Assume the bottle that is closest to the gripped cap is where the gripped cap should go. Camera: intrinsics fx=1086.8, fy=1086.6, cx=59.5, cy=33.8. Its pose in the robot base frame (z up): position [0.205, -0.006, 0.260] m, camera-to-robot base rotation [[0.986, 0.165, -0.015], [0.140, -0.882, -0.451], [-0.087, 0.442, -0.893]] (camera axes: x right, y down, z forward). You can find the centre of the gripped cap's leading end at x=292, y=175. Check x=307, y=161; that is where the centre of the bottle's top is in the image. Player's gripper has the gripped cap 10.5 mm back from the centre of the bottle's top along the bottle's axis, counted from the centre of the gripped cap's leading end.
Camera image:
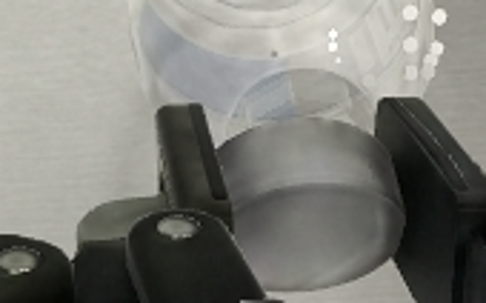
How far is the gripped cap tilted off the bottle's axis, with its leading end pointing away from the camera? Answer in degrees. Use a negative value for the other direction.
-21

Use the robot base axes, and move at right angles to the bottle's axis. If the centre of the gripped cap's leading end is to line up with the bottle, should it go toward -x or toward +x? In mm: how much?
+x, 4.4 mm

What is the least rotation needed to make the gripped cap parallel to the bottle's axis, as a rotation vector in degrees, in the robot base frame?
[-19, -8, 0]

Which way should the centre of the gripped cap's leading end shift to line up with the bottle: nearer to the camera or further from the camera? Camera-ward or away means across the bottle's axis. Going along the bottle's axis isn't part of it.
further

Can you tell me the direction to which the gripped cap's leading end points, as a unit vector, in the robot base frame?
[-0.14, 0.33, -0.93]

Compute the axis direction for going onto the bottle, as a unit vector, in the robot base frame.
[0.00, 0.00, -1.00]
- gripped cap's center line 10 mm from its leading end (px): x=302, y=231
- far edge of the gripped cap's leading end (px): x=302, y=227
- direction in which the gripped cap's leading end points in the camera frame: [-0.01, -0.73, 0.69]
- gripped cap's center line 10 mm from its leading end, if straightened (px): x=299, y=214
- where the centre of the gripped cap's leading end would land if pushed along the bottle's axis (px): x=285, y=139
